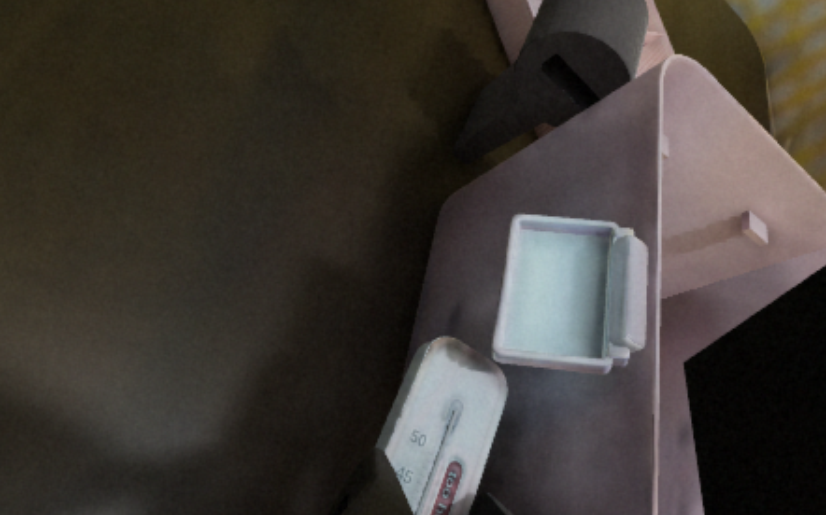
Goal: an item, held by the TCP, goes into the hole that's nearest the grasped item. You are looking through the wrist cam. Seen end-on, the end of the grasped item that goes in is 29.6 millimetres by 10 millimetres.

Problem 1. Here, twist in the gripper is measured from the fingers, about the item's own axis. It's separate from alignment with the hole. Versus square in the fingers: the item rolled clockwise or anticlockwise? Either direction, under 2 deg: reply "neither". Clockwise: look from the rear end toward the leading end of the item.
clockwise
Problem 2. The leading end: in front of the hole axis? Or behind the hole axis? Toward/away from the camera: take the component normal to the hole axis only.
in front
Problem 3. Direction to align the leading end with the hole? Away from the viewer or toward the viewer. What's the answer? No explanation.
away
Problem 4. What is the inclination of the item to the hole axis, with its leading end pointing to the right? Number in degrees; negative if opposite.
+1
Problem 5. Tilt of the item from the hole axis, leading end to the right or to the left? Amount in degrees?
1 deg right
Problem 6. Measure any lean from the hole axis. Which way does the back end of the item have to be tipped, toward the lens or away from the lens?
Toward the lens
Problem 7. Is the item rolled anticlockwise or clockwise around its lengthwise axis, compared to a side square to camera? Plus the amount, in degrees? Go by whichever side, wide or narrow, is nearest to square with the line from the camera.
26 deg clockwise
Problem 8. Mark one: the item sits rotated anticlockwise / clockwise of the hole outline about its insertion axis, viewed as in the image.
anticlockwise
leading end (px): (468, 353)
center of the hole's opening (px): (571, 84)
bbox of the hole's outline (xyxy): [538, 52, 603, 114]
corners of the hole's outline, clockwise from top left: (538, 66), (556, 52), (603, 102), (584, 114)
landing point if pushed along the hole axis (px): (567, 73)
